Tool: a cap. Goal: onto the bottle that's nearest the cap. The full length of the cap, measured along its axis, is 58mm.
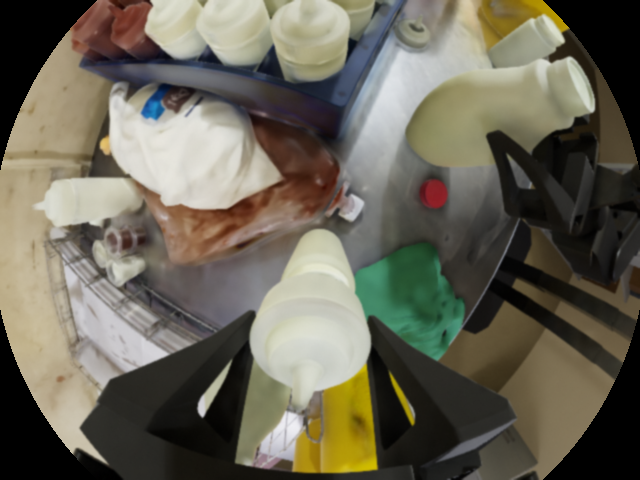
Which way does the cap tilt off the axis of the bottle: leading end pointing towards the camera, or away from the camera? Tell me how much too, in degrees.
0 degrees
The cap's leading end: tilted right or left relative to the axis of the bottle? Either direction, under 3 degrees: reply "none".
none
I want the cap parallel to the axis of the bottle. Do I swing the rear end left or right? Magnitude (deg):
0 degrees
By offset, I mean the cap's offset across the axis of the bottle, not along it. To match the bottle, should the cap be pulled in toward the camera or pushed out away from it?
Pushed out
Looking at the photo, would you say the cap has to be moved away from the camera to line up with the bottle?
Yes
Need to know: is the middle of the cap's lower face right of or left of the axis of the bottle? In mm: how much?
left, 2.4 mm
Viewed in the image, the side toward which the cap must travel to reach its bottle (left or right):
Right
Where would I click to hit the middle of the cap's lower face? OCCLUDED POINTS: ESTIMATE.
(311, 322)
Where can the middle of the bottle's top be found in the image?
(316, 306)
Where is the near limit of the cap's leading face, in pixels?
(314, 273)
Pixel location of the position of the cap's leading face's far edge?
(309, 360)
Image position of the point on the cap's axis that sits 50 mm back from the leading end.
(306, 398)
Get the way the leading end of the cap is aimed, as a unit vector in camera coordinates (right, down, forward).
[0.00, -0.20, 0.98]
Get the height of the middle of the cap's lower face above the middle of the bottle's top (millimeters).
31.7 mm
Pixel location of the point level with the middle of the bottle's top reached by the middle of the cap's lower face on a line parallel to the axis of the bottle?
(313, 296)
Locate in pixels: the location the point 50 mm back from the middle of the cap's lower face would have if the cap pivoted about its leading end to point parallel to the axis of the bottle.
(305, 397)
